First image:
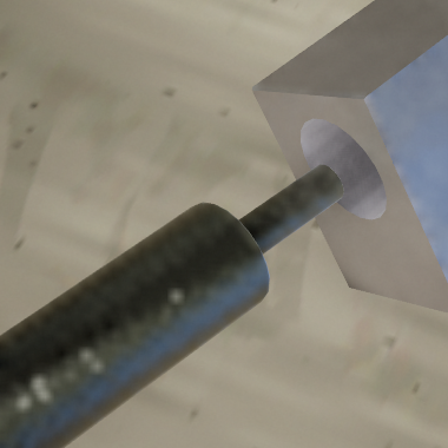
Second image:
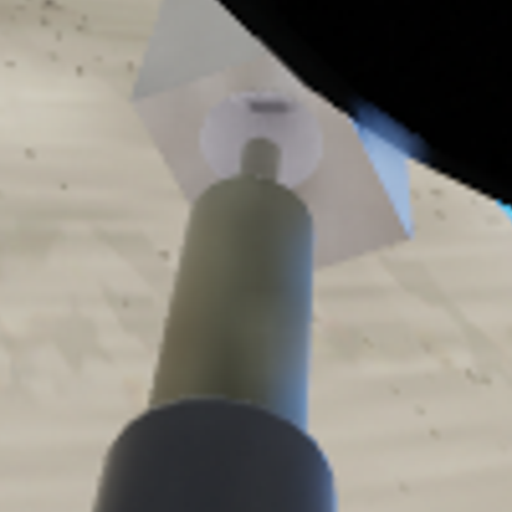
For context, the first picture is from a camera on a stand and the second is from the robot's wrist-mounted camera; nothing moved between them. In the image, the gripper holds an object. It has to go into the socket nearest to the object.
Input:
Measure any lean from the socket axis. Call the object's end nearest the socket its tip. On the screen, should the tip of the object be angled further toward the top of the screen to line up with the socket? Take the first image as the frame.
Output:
Yes
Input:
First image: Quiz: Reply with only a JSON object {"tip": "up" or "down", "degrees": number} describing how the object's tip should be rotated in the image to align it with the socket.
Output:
{"tip": "up", "degrees": 2}
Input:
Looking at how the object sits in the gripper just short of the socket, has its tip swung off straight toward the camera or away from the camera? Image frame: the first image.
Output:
Its tip has swung 3° away from the camera.
